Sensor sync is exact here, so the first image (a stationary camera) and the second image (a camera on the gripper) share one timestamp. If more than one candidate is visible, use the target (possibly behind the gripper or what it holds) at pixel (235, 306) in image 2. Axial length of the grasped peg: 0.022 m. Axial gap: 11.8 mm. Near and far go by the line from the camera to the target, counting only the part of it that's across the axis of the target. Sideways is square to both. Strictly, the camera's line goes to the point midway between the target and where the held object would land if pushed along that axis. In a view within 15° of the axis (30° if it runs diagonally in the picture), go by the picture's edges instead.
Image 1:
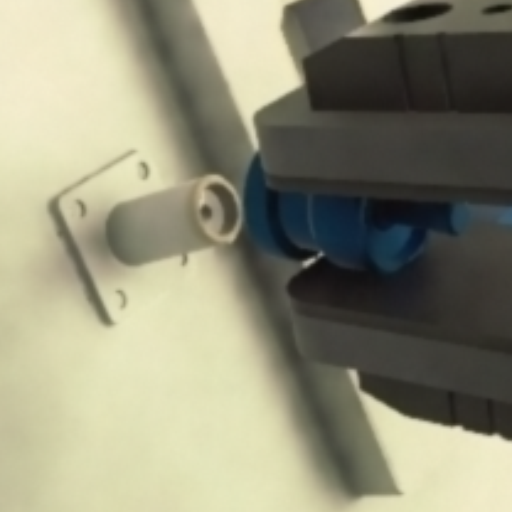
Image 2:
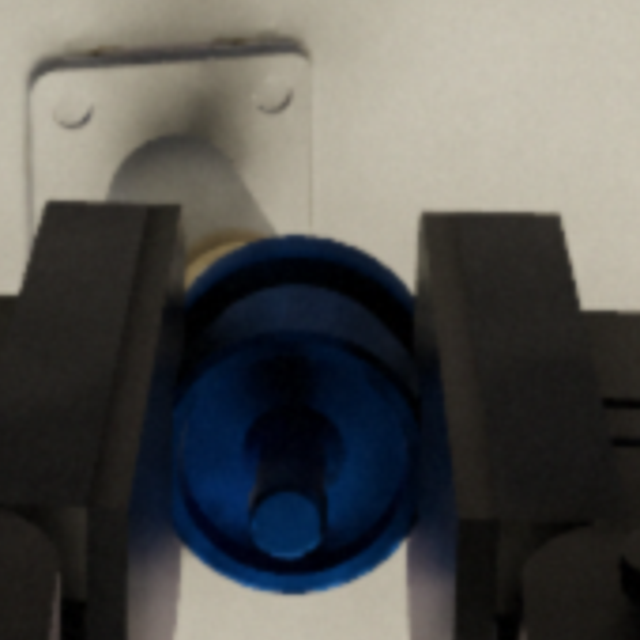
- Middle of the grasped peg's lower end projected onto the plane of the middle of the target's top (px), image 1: x=205, y=212
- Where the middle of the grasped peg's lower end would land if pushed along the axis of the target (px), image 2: x=248, y=266
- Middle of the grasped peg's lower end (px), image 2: x=300, y=358
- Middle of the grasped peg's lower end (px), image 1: x=283, y=192
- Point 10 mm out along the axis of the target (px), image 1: x=285, y=193
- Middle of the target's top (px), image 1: x=219, y=209
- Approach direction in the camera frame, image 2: [-0.21, -0.37, 0.91]
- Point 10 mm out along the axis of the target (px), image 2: x=278, y=385
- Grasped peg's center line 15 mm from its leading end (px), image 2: x=294, y=465
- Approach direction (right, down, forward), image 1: [-0.69, 0.17, 0.70]
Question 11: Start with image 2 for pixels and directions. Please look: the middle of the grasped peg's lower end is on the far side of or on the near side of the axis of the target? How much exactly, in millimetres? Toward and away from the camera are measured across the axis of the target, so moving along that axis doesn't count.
2 mm to the near side
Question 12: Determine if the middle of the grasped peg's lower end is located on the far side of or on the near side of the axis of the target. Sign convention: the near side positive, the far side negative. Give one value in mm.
2
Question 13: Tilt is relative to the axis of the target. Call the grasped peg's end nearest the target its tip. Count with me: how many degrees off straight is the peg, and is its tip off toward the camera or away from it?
12.5 degrees, away from the camera.
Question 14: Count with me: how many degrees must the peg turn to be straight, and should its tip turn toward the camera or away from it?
12.5 degrees, toward the camera.
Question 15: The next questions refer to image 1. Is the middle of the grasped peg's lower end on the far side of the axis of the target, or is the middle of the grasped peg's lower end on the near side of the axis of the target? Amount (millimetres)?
2 mm to the near side
